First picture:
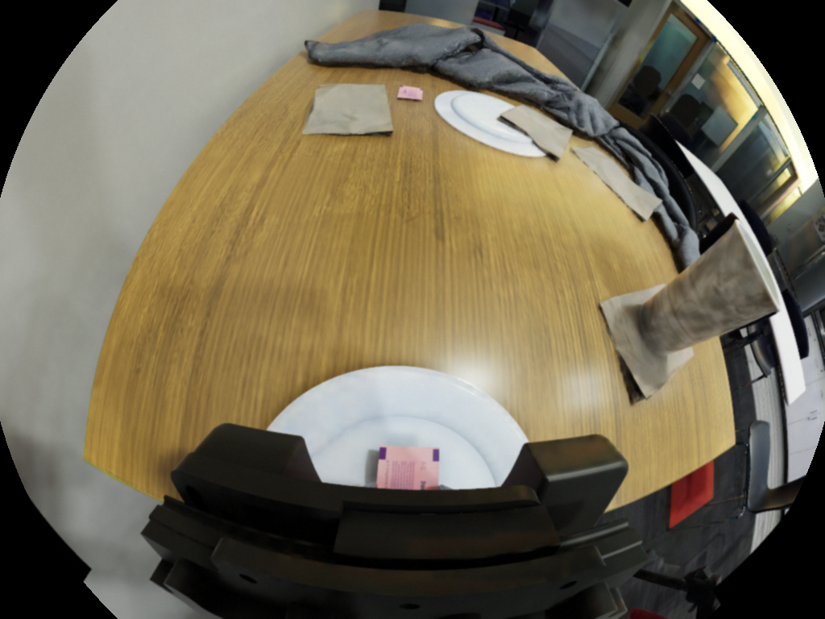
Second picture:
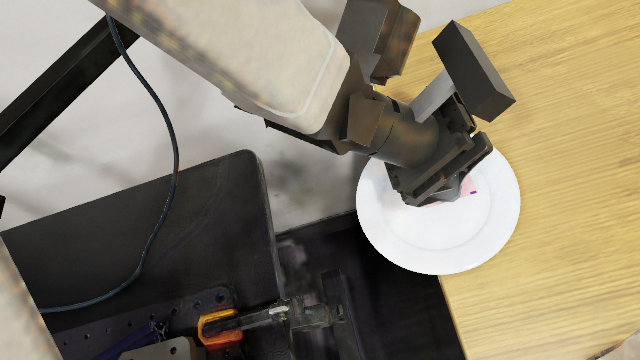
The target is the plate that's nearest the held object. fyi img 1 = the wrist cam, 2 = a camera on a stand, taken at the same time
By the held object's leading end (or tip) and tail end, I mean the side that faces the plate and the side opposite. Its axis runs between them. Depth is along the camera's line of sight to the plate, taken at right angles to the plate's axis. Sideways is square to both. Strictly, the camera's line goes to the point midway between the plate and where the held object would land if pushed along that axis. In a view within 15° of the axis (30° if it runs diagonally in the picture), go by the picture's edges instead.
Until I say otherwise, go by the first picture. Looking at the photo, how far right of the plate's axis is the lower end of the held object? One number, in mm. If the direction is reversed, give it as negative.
8.7

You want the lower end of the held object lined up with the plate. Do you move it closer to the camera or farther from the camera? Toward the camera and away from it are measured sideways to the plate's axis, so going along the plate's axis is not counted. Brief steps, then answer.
The first picture: leading end at (407, 498), plate at (403, 519)
The second picture: leading end at (446, 189), plate at (434, 195)
Let g be the gap along the axis, d the offset away from the first picture's camera, and s the offset to the right in the first picture
s ≈ 8.7 mm
In the first picture it looks -9.6 mm out along the axis: 0.31 g + 0.95 d - 0.07 s = -9.6
In the second picture it looks 6.4 mm out along the axis: 0.36 g - 0.73 d - 0.58 s = 6.4
Solving: g = 7.6 mm, d = -11.9 mm
Final answer: farther

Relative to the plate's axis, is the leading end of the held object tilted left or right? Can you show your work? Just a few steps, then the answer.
Leading end at (407, 498)
10 mm back along its center line: (407, 502)
If it were straight, that would be at (410, 502)
The difference has a component of 2.5 px left
At about 1.91 px/mm, that's 2.5 / 1.91 = 1.3 mm
Its tail end leans asin(1.3 / 10) = 7° that way, so its leading end points right
Final answer: right
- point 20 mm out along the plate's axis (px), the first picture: (409, 529)
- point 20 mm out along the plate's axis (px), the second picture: (434, 188)
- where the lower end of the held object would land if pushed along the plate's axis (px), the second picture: (446, 191)
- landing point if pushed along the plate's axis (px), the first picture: (405, 496)

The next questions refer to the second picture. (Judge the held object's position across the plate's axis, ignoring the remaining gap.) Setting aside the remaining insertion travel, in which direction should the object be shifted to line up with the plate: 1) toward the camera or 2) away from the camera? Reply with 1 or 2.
1
